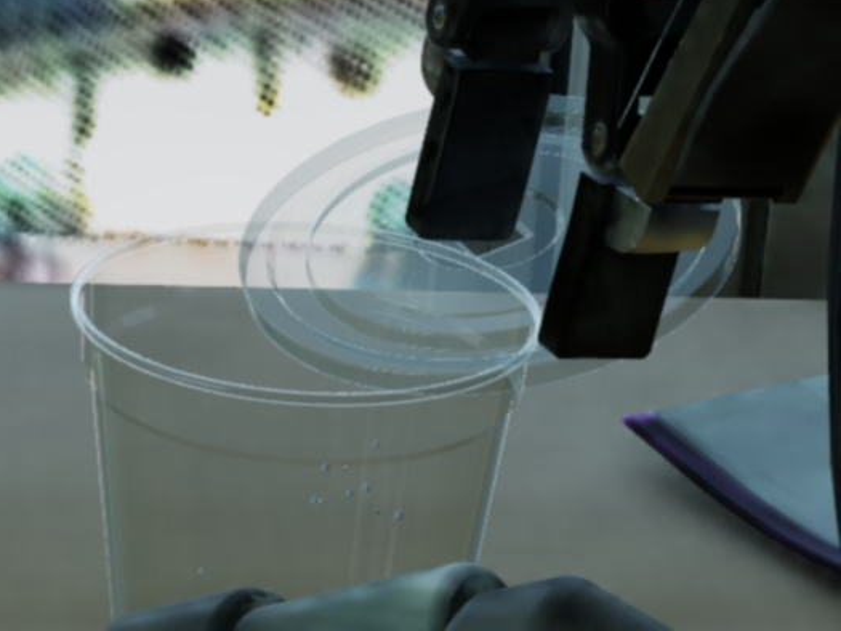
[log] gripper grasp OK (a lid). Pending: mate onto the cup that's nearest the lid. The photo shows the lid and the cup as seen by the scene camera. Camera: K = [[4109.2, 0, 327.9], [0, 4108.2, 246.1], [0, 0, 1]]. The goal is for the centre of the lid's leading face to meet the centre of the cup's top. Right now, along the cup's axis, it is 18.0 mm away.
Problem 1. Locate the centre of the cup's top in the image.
(307, 303)
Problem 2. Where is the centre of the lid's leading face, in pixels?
(490, 249)
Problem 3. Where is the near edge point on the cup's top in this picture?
(295, 395)
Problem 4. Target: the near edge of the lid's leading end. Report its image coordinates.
(496, 393)
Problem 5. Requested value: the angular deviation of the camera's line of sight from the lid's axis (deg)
57°
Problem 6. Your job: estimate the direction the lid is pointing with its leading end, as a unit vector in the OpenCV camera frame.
[0.14, 0.83, 0.54]
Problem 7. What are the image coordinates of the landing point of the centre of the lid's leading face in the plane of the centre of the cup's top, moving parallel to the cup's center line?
(483, 333)
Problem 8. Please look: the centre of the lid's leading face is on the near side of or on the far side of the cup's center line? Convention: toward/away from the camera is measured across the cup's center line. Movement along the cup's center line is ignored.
Near side
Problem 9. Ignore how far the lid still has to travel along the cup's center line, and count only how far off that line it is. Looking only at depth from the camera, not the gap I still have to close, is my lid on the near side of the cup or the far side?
It's on the near side.
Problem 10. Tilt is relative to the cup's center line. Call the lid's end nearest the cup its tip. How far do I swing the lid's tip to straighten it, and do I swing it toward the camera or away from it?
13°, toward the camera
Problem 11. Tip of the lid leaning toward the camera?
No
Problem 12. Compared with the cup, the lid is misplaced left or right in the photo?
Right
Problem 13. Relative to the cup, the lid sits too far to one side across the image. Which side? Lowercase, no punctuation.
right
